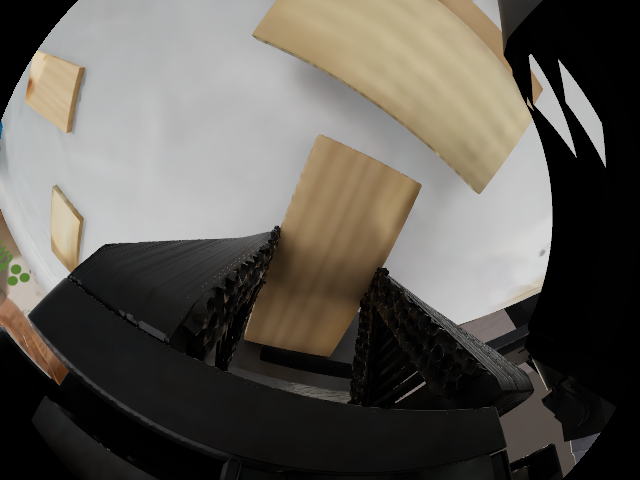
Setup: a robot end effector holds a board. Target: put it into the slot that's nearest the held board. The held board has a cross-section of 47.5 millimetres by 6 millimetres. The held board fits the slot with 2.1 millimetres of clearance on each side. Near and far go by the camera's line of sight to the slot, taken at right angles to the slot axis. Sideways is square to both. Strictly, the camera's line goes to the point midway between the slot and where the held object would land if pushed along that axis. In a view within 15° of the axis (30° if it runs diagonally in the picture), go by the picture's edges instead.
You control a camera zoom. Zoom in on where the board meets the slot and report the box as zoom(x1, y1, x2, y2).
zoom(110, 110, 470, 470)
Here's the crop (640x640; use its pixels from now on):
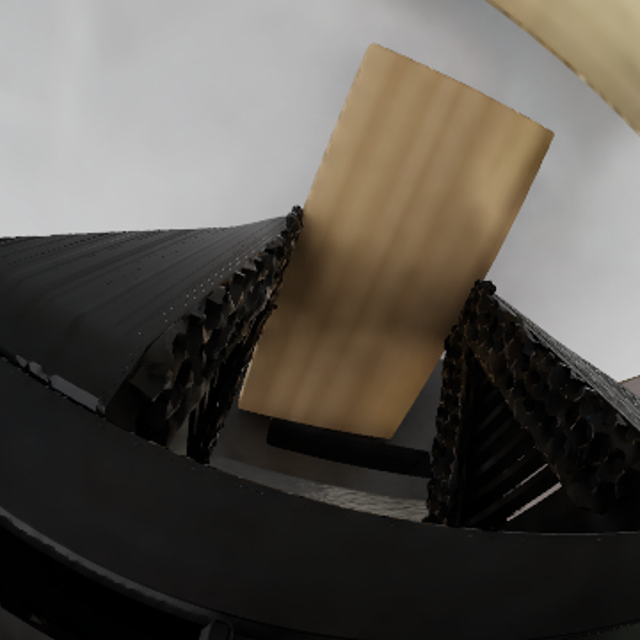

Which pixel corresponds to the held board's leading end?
[316, 420]

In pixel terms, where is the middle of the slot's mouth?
[353, 450]

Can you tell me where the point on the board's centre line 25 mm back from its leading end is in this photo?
[346, 358]

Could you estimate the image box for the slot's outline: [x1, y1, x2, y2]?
[265, 415, 431, 478]

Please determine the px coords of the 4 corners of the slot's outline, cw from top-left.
[271, 415], [429, 451], [431, 478], [265, 444]

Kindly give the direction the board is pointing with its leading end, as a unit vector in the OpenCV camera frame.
[-0.38, 0.88, 0.28]

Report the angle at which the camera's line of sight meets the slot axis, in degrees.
33.6

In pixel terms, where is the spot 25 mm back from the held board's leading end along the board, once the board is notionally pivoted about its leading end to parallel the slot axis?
[345, 373]

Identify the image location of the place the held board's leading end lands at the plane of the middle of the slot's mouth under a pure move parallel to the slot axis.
[315, 422]

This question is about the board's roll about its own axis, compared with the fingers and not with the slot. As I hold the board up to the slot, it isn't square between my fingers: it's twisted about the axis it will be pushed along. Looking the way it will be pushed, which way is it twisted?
Counterclockwise

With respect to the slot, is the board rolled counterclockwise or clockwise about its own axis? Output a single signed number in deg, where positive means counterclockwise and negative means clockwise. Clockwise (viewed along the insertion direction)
4.8

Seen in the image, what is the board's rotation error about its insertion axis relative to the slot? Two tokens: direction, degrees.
anticlockwise 4.8

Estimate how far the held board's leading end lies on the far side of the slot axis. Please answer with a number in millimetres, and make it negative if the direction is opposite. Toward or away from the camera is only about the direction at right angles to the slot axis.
0.5

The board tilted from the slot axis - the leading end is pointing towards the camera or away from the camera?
Towards

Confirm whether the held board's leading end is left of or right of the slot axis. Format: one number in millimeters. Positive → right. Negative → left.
-14.1

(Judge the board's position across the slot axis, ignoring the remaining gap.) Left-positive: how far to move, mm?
-14.1 mm
